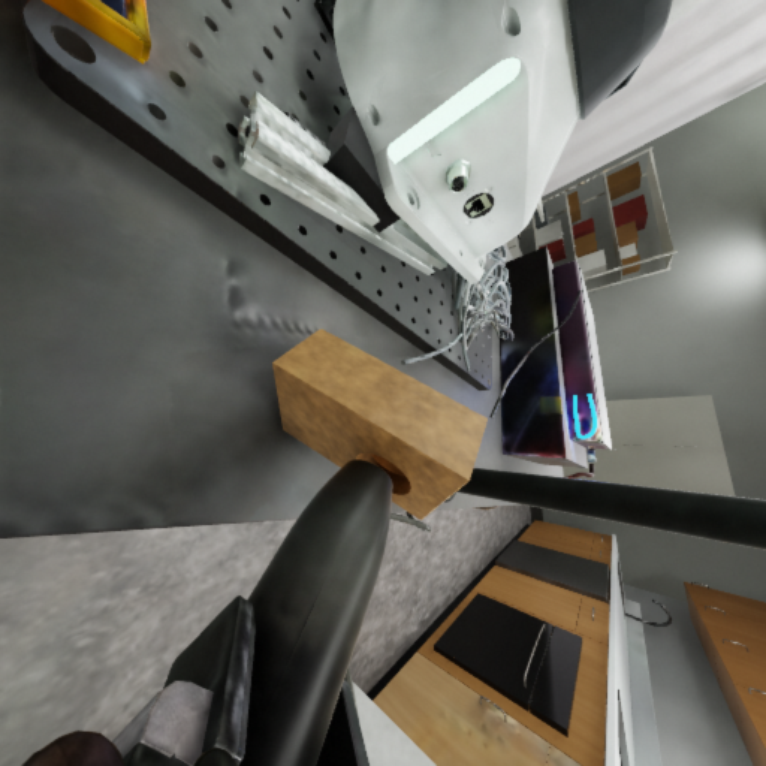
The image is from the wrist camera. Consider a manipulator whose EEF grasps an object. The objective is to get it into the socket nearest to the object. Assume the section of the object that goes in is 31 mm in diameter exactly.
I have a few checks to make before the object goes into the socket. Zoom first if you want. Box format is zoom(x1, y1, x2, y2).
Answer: zoom(170, 290, 580, 700)
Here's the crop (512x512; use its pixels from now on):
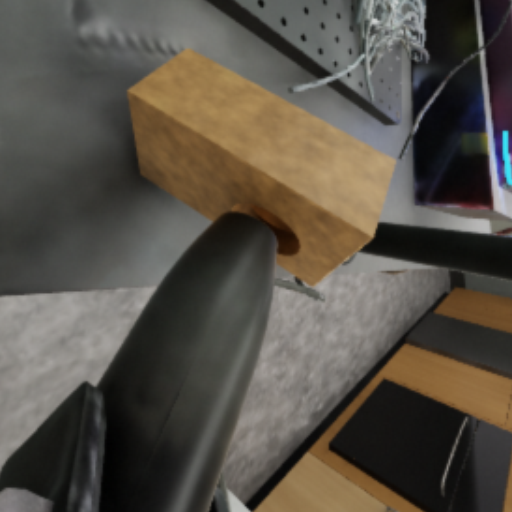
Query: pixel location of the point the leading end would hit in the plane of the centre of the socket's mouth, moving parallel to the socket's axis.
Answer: (254, 220)
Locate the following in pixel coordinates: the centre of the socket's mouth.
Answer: (264, 230)
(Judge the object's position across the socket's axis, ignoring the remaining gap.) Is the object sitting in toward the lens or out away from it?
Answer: in
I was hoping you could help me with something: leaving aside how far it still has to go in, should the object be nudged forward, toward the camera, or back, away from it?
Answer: back
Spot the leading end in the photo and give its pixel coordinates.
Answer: (248, 228)
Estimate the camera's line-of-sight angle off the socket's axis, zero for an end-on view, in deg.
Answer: 65
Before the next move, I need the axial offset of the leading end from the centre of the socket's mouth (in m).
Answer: 0.0043
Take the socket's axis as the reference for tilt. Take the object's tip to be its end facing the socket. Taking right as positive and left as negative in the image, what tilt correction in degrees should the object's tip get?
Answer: 7°
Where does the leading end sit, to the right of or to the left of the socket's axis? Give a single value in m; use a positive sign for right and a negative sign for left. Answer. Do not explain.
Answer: -0.0056
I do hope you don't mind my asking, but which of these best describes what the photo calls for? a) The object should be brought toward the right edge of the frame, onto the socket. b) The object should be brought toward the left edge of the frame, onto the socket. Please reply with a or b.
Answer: a
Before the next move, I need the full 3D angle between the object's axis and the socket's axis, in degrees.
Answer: 7
